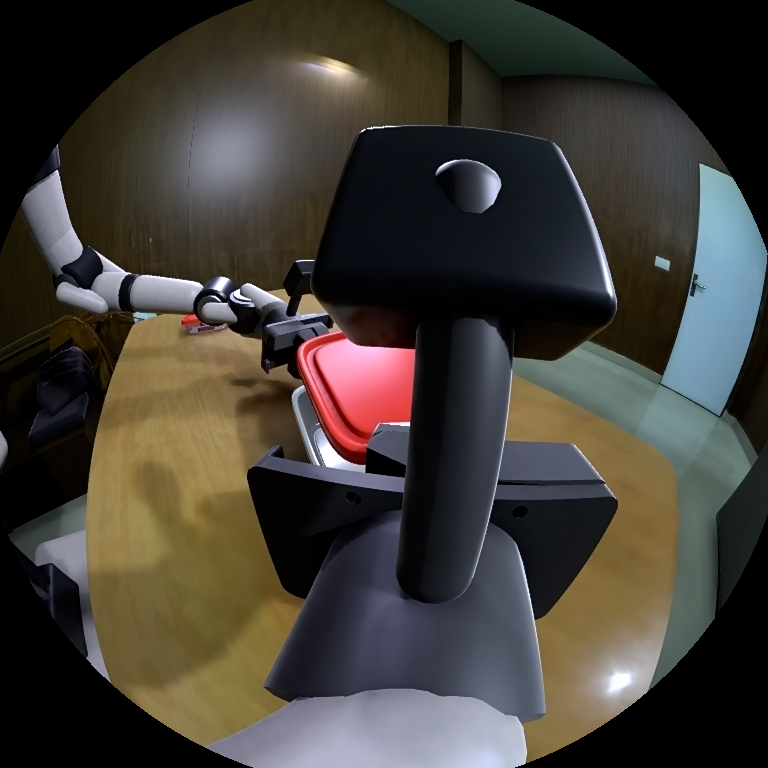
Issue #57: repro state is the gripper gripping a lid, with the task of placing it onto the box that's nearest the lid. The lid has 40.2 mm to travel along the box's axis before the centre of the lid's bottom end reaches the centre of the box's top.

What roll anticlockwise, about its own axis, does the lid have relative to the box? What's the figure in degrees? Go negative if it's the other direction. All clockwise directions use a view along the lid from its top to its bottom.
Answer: 1
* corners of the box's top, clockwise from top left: [286, 386], [389, 369], [473, 451], [325, 500]
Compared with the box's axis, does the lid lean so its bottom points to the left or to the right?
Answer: right
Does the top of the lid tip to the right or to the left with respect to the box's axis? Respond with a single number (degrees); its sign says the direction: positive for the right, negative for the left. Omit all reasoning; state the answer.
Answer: -4
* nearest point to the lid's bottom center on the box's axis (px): [368, 374]
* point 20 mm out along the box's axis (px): [367, 396]
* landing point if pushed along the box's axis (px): [378, 416]
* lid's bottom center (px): [381, 375]
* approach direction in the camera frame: [-0.06, 0.87, 0.49]
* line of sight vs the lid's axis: 54°
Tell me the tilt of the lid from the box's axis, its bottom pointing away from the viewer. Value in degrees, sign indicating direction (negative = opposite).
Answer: 9
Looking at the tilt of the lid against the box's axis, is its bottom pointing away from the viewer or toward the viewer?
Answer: away
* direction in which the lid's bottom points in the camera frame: [0.01, 0.79, 0.61]
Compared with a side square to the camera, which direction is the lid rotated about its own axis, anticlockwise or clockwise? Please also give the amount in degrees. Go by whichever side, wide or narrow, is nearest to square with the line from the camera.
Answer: 25° anticlockwise
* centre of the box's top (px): [366, 415]
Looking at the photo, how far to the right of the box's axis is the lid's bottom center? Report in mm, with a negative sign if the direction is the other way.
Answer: 10.9
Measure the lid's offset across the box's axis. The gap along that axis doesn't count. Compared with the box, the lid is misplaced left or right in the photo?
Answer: Right
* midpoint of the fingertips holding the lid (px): [434, 430]
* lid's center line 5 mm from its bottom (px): [381, 370]
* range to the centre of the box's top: 24.5 cm
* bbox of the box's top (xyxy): [286, 369, 473, 500]
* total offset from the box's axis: 10.9 mm
